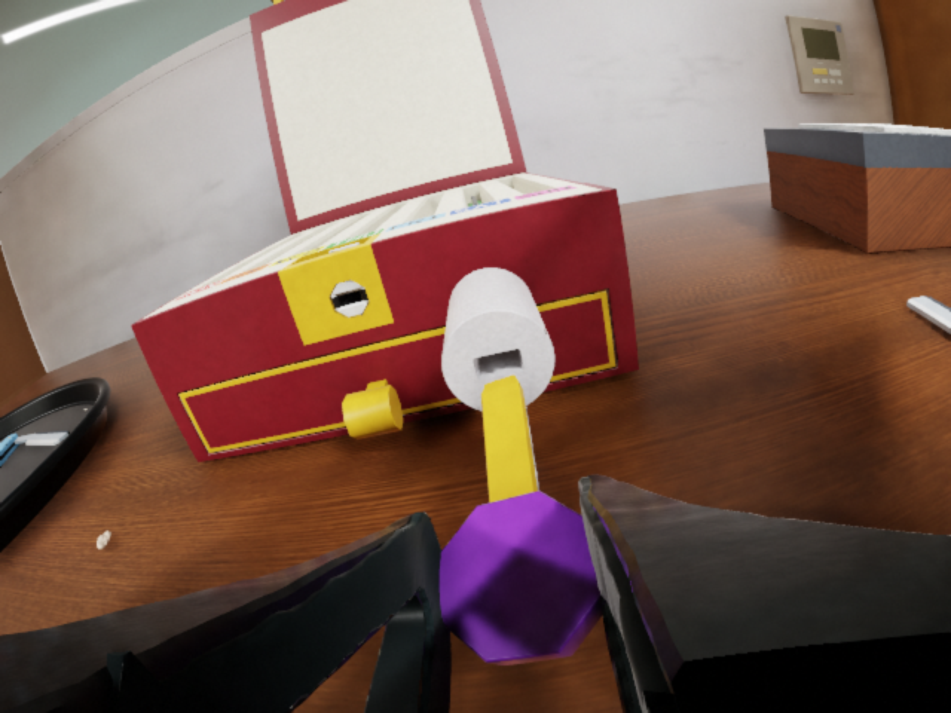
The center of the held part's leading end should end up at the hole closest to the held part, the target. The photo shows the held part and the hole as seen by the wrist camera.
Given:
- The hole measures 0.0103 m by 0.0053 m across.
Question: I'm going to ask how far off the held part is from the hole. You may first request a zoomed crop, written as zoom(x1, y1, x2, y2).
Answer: zoom(400, 330, 620, 550)
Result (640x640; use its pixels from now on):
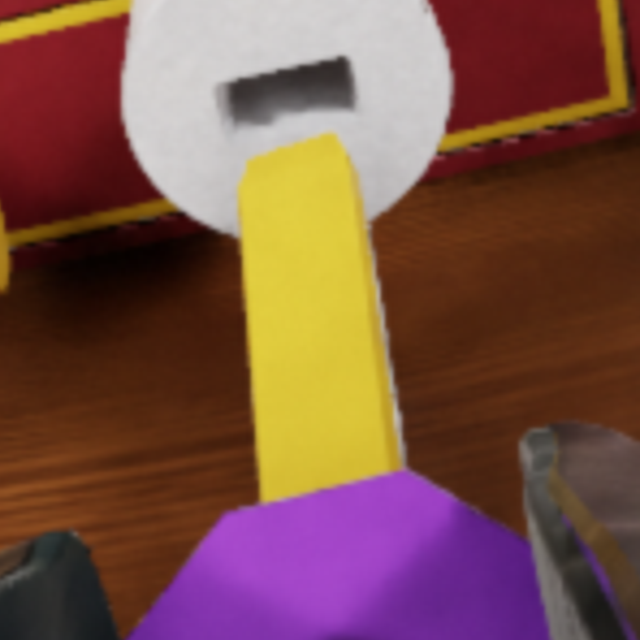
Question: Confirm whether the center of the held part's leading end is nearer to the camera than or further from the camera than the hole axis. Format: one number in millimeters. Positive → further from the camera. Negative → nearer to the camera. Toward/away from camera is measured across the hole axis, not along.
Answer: 0
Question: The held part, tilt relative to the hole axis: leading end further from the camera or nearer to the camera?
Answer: nearer
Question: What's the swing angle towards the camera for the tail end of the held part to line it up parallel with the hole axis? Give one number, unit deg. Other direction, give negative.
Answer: 23
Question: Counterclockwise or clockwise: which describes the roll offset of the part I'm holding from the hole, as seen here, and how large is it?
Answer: Counterclockwise, 12°.
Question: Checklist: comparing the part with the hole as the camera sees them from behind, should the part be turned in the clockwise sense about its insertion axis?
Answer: Yes
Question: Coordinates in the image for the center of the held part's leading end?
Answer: (293, 148)
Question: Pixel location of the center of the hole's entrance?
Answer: (288, 101)
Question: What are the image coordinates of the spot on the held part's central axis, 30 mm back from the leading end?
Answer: (338, 551)
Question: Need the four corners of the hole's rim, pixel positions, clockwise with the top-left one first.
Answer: (211, 84), (350, 54), (363, 119), (227, 148)
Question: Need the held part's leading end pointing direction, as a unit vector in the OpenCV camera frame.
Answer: [-0.05, -0.73, 0.68]
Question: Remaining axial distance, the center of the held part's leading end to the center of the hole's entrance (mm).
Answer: 7 mm
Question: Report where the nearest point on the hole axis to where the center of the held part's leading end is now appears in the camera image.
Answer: (293, 143)
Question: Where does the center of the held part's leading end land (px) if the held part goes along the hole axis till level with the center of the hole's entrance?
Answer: (288, 106)
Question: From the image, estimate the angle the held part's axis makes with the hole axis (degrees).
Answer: 23°
